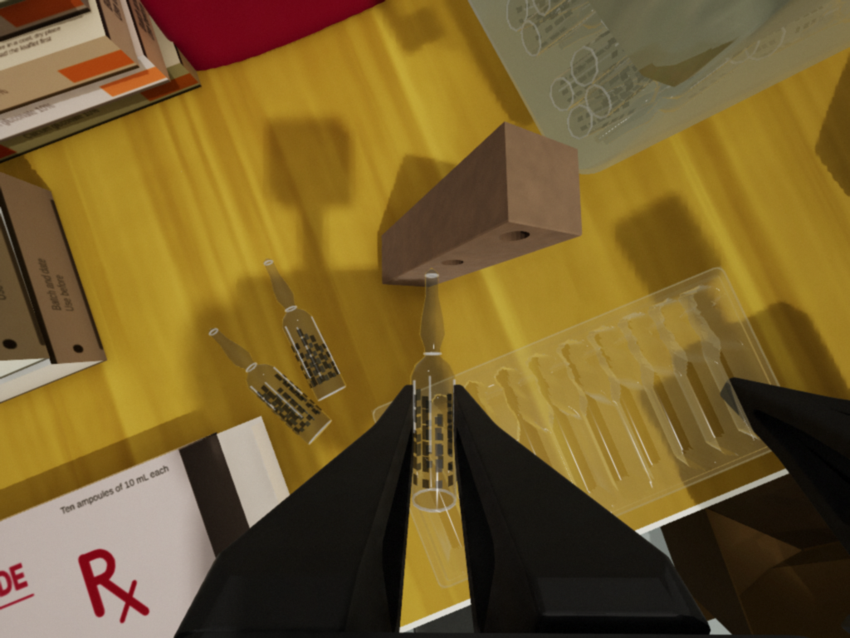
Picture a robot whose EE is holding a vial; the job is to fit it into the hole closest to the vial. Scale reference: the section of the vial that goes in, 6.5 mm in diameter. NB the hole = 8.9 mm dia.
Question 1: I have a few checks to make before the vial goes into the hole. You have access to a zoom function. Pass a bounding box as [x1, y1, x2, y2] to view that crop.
[390, 250, 500, 360]
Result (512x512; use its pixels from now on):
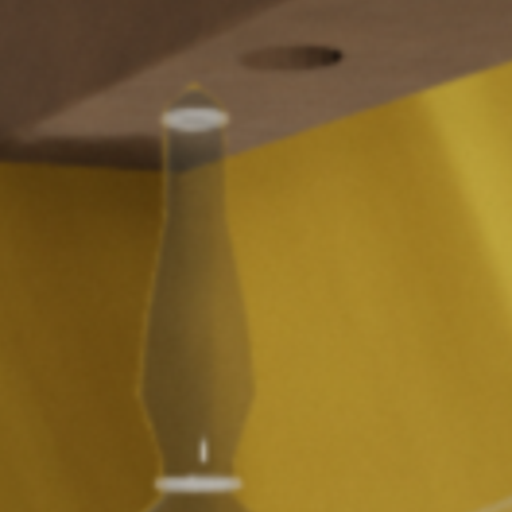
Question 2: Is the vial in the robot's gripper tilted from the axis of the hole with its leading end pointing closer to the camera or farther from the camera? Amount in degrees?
Farther, 1°
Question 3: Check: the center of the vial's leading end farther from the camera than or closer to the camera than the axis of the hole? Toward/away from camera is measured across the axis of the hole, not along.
Closer
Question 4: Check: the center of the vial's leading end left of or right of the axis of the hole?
Left
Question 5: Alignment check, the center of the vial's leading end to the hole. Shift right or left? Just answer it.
Right
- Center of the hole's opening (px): (290,58)
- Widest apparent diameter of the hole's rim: 105 px
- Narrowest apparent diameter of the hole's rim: 25 px
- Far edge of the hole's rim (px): (288,71)
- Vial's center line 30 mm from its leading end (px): (198,458)
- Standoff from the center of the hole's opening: 2.9 mm
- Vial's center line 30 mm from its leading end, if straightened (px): (203,457)
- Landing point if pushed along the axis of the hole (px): (193,46)
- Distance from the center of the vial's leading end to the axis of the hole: 9.4 mm
